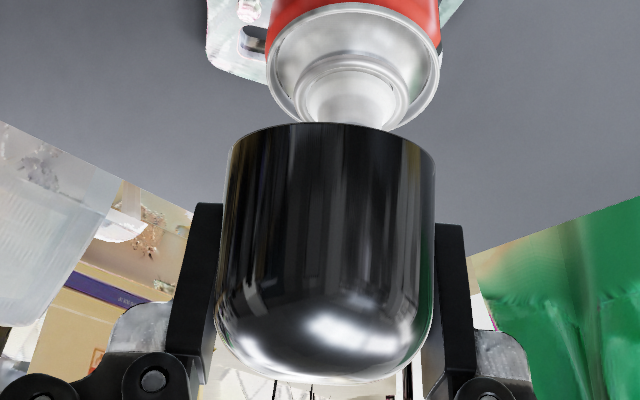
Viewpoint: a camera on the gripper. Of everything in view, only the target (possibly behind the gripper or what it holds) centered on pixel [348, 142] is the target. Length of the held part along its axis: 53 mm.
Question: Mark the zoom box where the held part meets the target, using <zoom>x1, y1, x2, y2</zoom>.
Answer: <zoom>190, 30, 560, 400</zoom>
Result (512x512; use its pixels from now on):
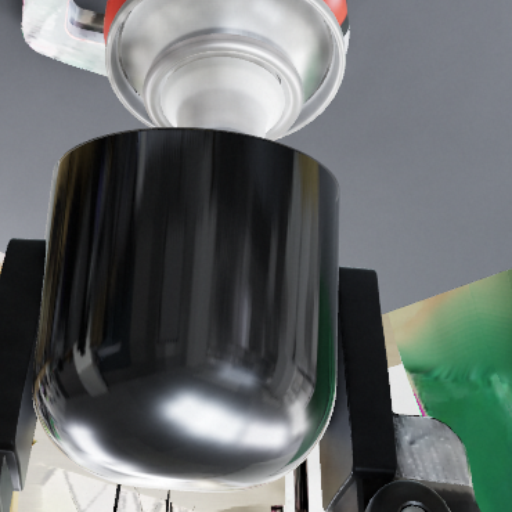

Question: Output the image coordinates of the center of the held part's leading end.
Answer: x=195, y=191

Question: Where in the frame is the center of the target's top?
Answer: x=219, y=155

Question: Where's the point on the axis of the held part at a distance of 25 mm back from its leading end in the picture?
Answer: x=186, y=323

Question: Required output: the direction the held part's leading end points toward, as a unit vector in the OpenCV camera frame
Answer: [0.07, -0.94, 0.32]

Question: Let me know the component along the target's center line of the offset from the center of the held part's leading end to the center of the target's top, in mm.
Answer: 10

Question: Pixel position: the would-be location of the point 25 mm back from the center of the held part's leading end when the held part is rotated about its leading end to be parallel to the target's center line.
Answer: x=188, y=310

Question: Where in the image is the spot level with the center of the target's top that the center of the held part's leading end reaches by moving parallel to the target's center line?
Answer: x=198, y=151

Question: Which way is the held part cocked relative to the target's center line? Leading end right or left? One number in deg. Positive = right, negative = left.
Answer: 0.7

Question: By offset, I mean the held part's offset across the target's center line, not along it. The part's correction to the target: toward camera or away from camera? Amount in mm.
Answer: Away from camera, 1 mm.

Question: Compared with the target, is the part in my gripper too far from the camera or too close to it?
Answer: It's too close to the camera.

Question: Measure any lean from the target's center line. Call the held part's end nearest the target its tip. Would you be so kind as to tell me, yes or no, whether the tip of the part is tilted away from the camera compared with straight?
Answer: No

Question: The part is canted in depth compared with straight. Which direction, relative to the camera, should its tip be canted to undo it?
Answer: Away from the camera

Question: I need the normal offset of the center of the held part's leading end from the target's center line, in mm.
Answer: 4

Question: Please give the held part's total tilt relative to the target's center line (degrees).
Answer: 15.0
